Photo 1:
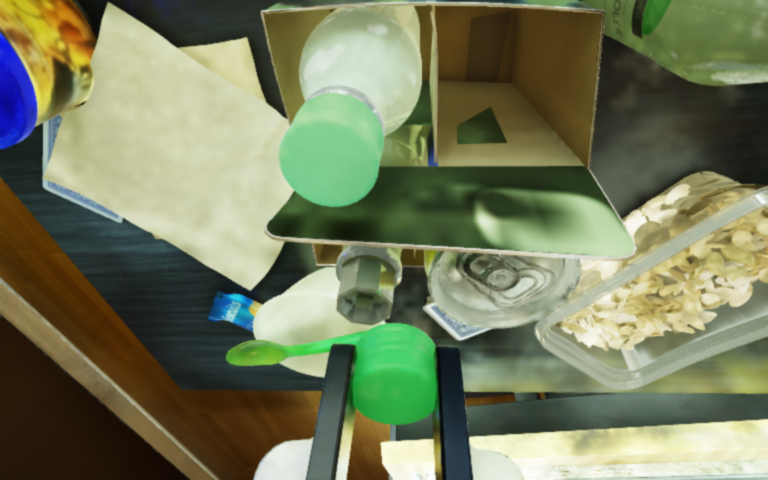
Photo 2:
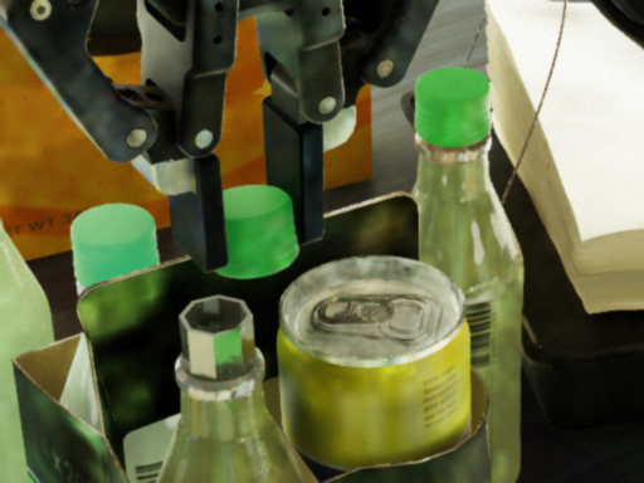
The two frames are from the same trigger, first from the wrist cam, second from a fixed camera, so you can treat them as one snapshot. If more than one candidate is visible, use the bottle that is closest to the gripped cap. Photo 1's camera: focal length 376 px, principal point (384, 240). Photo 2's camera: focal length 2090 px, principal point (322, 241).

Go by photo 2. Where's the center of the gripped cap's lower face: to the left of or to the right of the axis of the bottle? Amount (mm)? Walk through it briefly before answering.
Leading end at (253, 261), bottle at (215, 315)
Gap along the axis ≈ 15.2 mm
Pushed straight on, it lands at (256, 306)
Its miss has a component of 41.6 px to the right
Scale that way ≈ 3.56 px/mm
Offset = 41.6 / 3.56 = 11.7 mm
Answer: right, 11.7 mm
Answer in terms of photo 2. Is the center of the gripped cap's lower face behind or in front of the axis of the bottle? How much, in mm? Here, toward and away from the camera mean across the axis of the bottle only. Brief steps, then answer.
Photo 2: leading end at (253, 261), bottle at (215, 315)
Photo 1: leading end at (395, 349), bottle at (363, 307)
Let g be the gap along the axis, d the offset away from photo 2's camera, and s the offset to the right in photo 2
s ≈ 11.7 mm
In photo 2 it looks 14.2 mm out along the axis: 0.83 g + 0.56 d - 0.01 s = 14.2
In photo 1 it looks 12.0 mm out along the axis: 0.77 g - 0.62 d + 0.19 s = 12.0
Solving: g = 15.2 mm, d = 3.1 mm
Answer: behind, 3.1 mm
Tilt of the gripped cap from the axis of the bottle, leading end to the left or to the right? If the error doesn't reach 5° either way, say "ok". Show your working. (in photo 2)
Leading end at (253, 261)
10 mm back along its center line: (249, 228)
If it were straight, that would be at (251, 230)
The difference has a component of 2.0 px to the left
At about 3.63 px/mm, that's 2.0 / 3.63 = 0.6 mm
Its back end leans asin(0.6 / 10) = 3° that way, so its leading end points to the right
Answer: ok
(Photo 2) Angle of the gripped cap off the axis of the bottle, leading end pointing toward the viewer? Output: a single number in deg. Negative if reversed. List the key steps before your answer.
Leading end at (253, 261)
10 mm back along its center line: (249, 228)
If it were straight, that would be at (251, 230)
The difference has a component of 2.8 px away from the viewer
At about 1.92 px/mm, that's 2.8 / 1.92 = 1.5 mm
Its back end leans asin(1.5 / 10) = 9° that way, so its leading end points toward the viewer
Answer: +9
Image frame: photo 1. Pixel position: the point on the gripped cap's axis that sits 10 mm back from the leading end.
(394, 375)
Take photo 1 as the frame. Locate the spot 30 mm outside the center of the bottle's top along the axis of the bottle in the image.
(352, 387)
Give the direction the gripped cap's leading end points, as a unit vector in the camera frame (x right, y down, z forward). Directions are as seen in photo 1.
[0.06, -0.50, 0.86]
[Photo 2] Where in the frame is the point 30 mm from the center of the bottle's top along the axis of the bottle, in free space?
(208, 224)
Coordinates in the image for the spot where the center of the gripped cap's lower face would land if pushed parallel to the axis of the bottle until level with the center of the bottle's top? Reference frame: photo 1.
(397, 312)
